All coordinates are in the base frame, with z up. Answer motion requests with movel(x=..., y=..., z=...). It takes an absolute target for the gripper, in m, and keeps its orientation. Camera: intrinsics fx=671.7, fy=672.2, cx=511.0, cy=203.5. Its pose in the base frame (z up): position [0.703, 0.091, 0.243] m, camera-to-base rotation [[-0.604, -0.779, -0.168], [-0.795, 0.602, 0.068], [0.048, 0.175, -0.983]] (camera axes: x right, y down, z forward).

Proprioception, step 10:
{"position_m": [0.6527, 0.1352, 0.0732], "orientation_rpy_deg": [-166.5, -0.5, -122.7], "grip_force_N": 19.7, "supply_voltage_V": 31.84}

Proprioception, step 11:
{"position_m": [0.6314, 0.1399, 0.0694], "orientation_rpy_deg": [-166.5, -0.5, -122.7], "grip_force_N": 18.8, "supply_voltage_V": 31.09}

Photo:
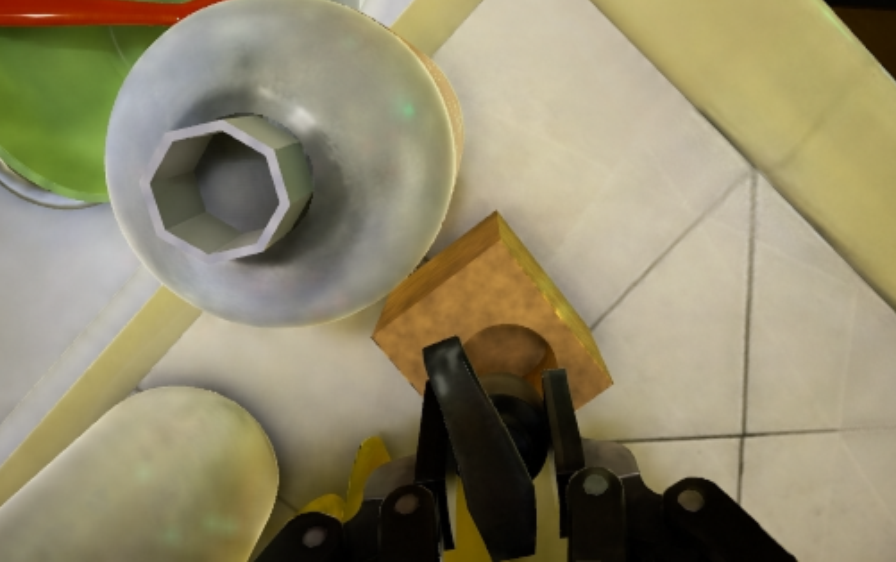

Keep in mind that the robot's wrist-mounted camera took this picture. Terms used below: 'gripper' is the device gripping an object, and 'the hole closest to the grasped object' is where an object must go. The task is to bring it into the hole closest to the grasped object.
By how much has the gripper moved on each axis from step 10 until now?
[-0.0213, 0.0047, -0.0038]
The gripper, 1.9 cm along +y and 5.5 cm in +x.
movel(x=0.6864, y=0.1589, z=0.0694)
